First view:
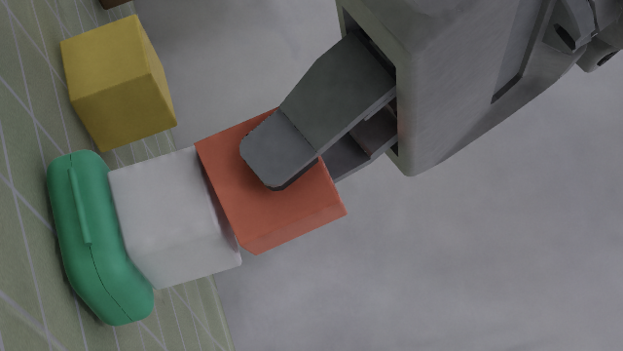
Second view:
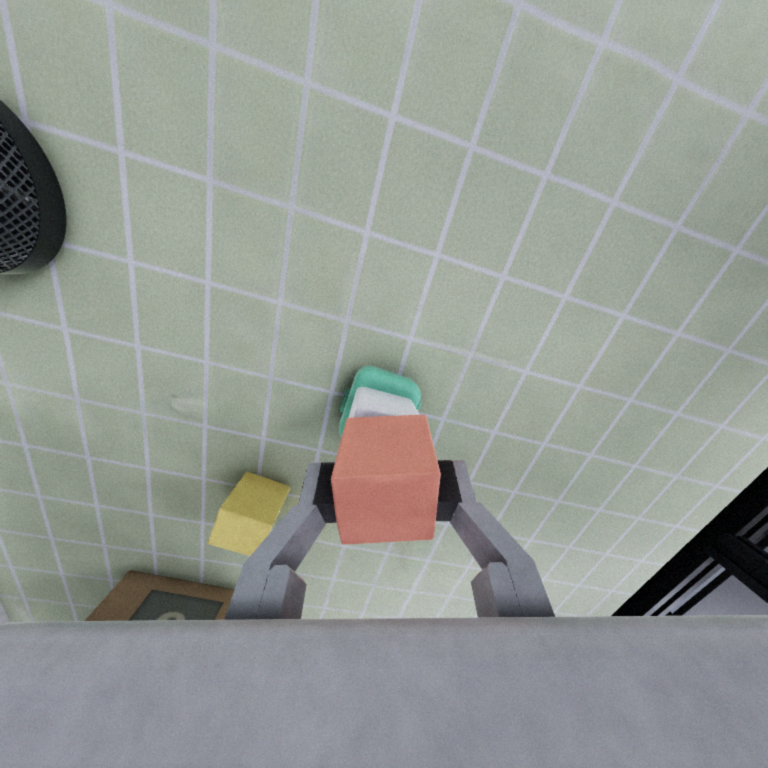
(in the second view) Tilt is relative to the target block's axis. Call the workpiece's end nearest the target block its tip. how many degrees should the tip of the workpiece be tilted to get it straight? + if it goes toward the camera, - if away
-5.4°
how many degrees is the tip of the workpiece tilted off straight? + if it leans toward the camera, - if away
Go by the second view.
+5.4°
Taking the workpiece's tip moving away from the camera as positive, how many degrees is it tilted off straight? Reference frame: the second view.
-5.4°
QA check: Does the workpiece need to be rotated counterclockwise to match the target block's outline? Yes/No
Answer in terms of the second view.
No
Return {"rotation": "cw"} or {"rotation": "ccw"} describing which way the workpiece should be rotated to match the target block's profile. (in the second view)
{"rotation": "cw"}
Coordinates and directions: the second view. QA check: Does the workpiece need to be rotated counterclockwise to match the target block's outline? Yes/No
No
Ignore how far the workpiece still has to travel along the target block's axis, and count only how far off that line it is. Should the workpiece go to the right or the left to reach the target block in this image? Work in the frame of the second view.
The left
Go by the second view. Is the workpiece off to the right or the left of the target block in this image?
The right
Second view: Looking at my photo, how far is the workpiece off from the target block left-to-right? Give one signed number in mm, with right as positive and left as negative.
+1.9 mm
